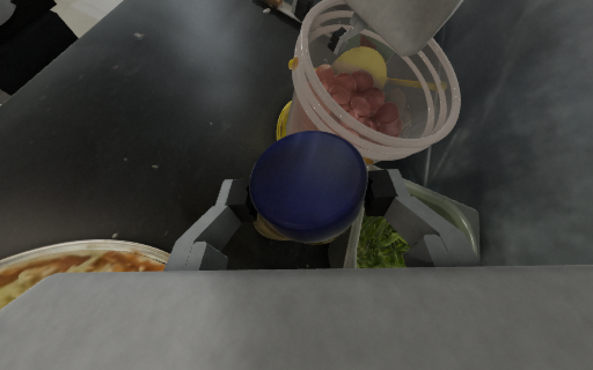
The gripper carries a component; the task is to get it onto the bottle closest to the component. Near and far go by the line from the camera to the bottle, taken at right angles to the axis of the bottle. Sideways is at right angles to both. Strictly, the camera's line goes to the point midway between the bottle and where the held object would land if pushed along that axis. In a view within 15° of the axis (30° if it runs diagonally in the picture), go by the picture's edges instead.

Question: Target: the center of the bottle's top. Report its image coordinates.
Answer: [324, 202]

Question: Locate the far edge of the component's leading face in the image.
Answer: [349, 164]

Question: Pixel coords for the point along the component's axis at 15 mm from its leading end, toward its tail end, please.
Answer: [306, 177]

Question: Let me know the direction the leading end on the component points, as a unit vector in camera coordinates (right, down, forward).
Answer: [0.18, 0.50, 0.85]

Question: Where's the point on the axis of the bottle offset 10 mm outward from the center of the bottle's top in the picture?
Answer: [330, 200]

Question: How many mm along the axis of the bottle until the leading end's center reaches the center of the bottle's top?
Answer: 23.5 mm

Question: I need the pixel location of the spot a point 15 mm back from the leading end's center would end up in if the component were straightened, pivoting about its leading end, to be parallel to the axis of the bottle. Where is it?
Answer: [319, 184]

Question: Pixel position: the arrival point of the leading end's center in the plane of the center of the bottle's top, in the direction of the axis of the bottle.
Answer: [299, 199]

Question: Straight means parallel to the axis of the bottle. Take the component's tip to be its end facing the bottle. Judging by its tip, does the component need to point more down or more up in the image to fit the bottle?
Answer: up

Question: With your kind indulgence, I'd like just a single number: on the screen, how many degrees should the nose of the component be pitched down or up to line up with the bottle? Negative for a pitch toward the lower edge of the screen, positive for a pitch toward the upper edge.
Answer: +25°

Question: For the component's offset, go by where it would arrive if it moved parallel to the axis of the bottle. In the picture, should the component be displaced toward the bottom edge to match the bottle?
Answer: Yes

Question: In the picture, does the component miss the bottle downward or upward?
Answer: It misses upward in the picture.

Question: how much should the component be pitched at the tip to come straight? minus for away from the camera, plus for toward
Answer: +15°

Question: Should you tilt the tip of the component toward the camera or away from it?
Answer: toward

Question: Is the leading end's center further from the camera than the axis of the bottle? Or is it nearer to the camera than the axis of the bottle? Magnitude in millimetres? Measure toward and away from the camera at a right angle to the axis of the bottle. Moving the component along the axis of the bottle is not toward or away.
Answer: 15.5 mm nearer

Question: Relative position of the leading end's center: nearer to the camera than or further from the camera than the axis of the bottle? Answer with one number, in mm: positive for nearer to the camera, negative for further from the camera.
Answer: +15.5

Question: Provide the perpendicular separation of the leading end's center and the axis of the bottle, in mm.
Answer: 18.8
